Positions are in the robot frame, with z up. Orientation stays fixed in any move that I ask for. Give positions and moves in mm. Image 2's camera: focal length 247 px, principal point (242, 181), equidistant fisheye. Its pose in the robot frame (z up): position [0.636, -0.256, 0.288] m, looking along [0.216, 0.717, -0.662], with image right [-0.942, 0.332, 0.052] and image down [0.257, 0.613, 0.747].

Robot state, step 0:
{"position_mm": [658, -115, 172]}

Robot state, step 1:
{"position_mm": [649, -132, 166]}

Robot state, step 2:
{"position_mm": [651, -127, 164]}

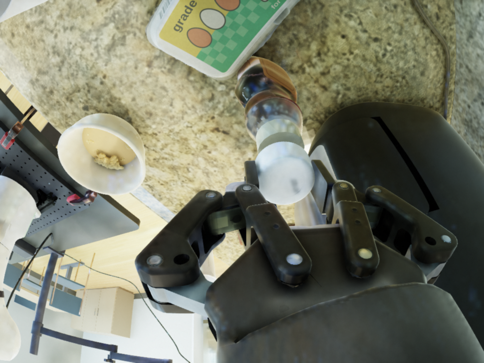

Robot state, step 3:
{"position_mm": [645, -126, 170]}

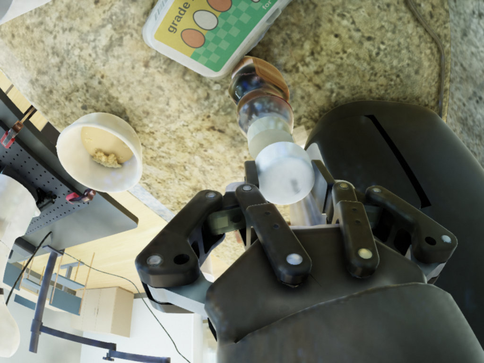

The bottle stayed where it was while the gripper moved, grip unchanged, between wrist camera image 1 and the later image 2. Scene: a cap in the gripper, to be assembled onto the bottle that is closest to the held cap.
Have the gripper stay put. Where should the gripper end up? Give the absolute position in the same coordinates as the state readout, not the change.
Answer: [645, -126, 170]
